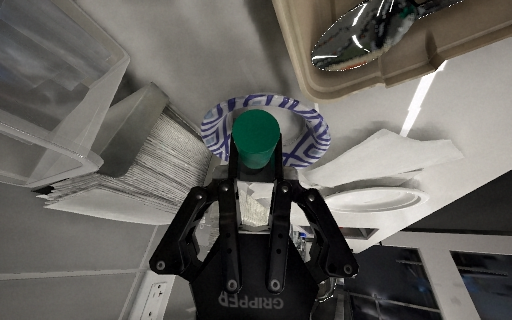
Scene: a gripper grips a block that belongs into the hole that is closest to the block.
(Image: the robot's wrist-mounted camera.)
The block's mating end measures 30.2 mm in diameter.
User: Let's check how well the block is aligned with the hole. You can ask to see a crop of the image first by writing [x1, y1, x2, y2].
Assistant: [200, 110, 300, 210]
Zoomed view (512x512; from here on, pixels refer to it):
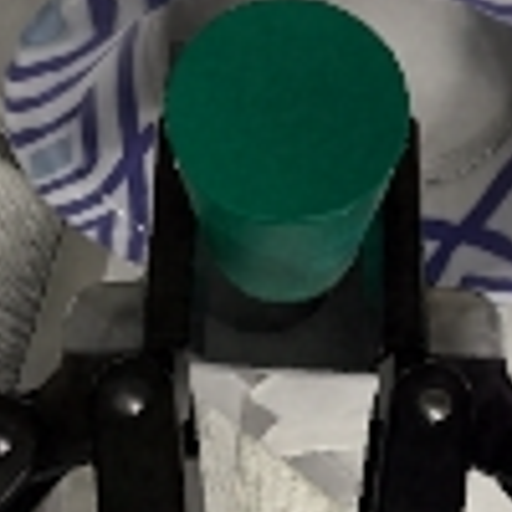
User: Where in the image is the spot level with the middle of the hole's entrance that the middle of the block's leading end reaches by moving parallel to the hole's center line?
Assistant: (279, 252)
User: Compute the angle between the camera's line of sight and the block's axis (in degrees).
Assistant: 15°
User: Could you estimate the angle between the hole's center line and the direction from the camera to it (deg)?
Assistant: 12°
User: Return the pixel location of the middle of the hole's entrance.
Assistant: (262, 260)
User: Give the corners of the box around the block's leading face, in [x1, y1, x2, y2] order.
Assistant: [205, 154, 359, 302]
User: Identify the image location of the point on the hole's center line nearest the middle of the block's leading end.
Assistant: (263, 236)
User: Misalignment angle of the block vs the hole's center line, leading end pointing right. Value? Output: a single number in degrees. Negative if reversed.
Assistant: 1
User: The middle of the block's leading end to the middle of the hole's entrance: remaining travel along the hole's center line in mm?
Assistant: Hard to tell when looking along the axis: probably 14 to 32 mm. A look from the side would settle it.
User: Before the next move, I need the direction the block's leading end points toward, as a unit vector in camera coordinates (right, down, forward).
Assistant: [-0.02, 0.21, 0.98]
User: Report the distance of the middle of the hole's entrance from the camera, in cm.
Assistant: 17.5 cm
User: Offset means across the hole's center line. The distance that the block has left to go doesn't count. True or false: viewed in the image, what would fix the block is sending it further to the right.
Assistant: False
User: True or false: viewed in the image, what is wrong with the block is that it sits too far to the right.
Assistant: True
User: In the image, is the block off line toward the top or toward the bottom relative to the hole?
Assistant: Toward the top
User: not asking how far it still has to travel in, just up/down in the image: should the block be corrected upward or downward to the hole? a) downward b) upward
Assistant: a
